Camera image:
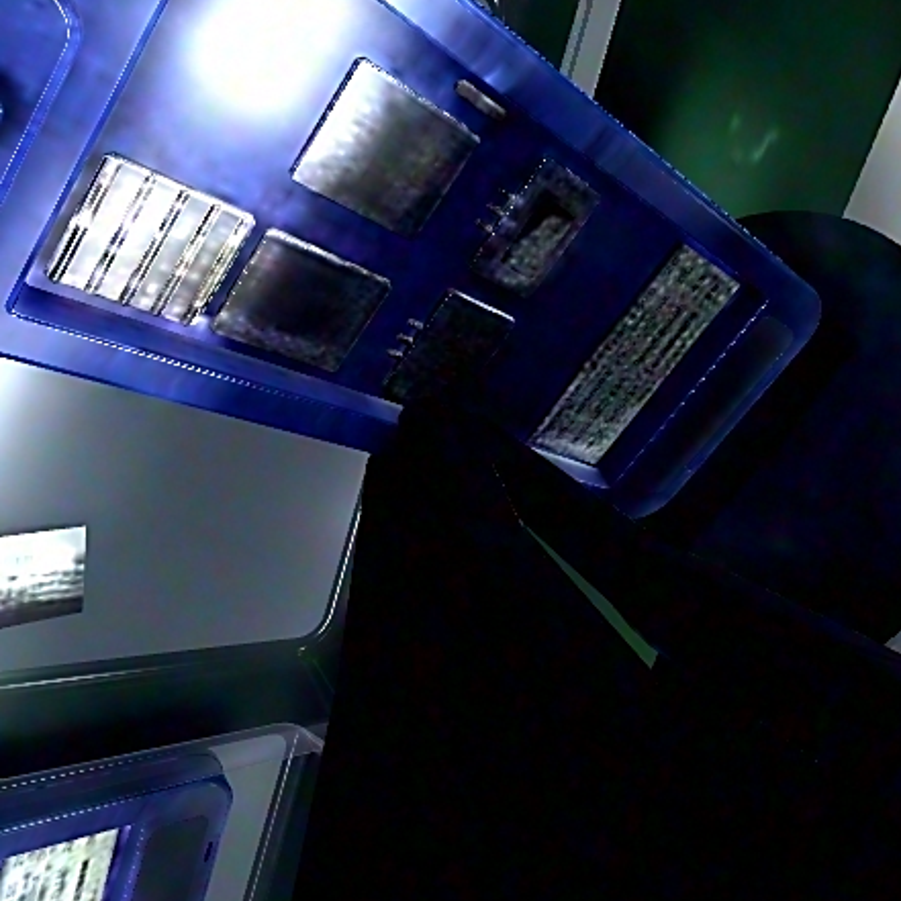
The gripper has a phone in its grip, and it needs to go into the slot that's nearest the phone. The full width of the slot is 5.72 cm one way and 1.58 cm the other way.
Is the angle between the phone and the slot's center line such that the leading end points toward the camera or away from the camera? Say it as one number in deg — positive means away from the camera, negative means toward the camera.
-5

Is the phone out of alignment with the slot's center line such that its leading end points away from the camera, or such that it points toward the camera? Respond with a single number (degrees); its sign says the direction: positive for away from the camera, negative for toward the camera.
-5

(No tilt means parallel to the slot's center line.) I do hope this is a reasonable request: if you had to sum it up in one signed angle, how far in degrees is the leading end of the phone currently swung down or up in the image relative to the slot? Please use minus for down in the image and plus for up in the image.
-6°

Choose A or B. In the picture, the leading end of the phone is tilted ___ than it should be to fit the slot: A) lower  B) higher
A

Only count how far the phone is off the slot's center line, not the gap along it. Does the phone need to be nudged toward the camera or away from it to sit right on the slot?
Toward it

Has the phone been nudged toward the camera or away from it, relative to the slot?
Away from it

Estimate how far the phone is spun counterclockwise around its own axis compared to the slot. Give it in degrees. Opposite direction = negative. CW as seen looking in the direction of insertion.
0

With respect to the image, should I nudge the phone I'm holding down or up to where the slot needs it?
down
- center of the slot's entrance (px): (734, 433)
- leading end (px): (722, 403)
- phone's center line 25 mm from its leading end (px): (635, 359)
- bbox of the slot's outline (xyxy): [629, 292, 861, 569]
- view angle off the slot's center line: 33 degrees
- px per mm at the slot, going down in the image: 5.2
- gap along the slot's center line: 2.6 mm
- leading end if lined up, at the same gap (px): (727, 432)
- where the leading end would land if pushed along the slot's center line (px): (729, 405)
